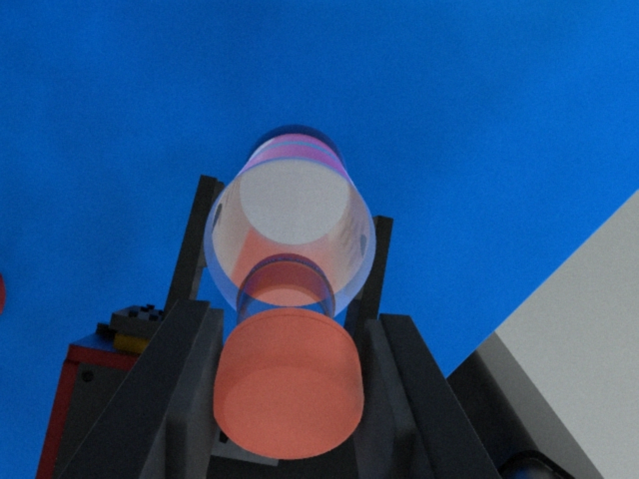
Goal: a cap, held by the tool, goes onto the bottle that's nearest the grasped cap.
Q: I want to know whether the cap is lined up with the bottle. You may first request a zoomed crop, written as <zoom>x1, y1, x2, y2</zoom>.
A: <zoom>220, 209, 490, 479</zoom>
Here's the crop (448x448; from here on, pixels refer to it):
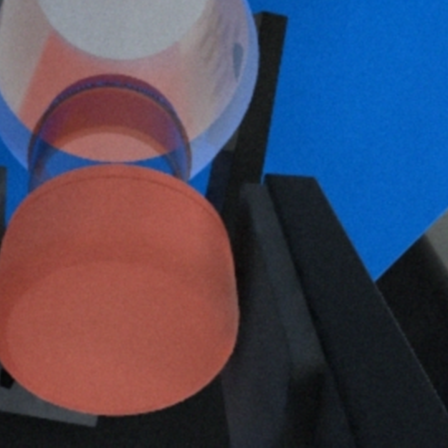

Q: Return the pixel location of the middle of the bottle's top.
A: [107, 198]

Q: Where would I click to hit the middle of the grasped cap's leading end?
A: [117, 251]

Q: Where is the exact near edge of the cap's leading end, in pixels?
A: [121, 160]

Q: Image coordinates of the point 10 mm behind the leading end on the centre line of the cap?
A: [114, 308]

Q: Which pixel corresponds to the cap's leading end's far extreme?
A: [113, 331]

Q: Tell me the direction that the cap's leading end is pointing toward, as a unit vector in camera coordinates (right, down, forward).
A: [-0.01, -0.49, 0.87]

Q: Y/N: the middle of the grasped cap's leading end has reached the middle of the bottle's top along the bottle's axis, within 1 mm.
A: No

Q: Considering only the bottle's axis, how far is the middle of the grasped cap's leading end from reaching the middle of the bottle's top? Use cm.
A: 2.30 cm

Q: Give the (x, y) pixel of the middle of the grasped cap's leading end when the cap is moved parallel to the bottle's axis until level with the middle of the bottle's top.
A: [119, 173]

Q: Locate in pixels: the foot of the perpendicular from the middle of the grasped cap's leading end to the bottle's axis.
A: [102, 280]

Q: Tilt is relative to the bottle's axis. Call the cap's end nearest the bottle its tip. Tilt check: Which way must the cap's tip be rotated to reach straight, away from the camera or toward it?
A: The tip must be rotated 11° away from the camera.

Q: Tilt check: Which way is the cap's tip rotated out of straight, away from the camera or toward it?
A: The tip is rotated 11° toward the camera.

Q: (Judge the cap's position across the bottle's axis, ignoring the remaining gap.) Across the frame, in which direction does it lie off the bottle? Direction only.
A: right

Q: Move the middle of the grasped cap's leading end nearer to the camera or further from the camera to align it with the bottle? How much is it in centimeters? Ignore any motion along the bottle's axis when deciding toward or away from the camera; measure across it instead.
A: Further, 0.44 cm

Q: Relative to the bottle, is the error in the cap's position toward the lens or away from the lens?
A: Toward the lens
